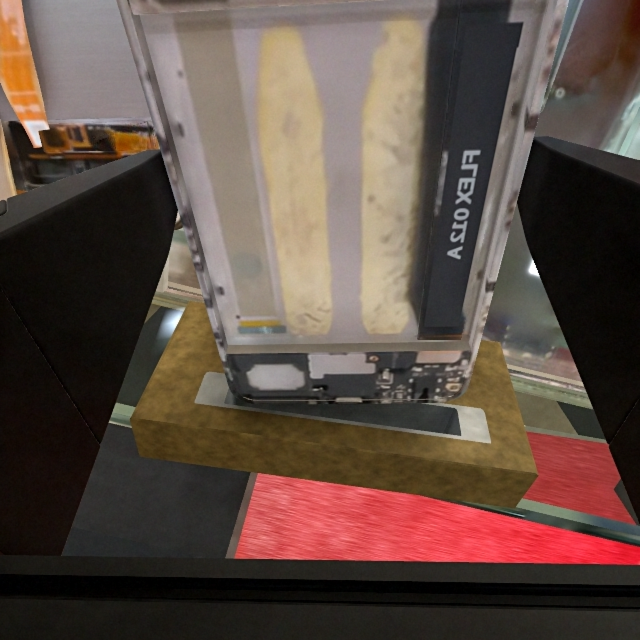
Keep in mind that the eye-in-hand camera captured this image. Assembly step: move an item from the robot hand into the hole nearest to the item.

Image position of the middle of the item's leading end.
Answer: [346, 396]
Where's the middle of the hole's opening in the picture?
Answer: [343, 405]
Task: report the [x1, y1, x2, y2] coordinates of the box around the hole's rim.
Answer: [223, 377, 461, 436]
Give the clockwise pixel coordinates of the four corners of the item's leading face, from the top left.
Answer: [247, 389], [448, 387], [451, 403], [244, 405]
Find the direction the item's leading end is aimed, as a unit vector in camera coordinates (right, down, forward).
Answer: [0.06, 0.73, 0.68]
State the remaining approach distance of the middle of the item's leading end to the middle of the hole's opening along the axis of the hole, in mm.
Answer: 6.8 mm
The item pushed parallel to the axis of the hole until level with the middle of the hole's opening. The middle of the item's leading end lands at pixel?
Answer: [343, 410]
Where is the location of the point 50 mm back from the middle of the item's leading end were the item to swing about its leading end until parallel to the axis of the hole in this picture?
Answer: [375, 255]
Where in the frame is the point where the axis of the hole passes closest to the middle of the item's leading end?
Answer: [346, 391]
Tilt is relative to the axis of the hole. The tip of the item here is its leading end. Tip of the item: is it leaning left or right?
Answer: Right.
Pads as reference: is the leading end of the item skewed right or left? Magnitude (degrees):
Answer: right, 1°
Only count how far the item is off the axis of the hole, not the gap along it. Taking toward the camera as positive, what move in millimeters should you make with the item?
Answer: -1.8 mm
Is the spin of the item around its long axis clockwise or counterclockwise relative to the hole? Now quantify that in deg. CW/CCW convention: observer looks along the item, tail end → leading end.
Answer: counterclockwise, 4°
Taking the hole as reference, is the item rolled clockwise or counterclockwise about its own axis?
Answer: counterclockwise
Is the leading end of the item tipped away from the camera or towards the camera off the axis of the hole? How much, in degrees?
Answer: away, 4°
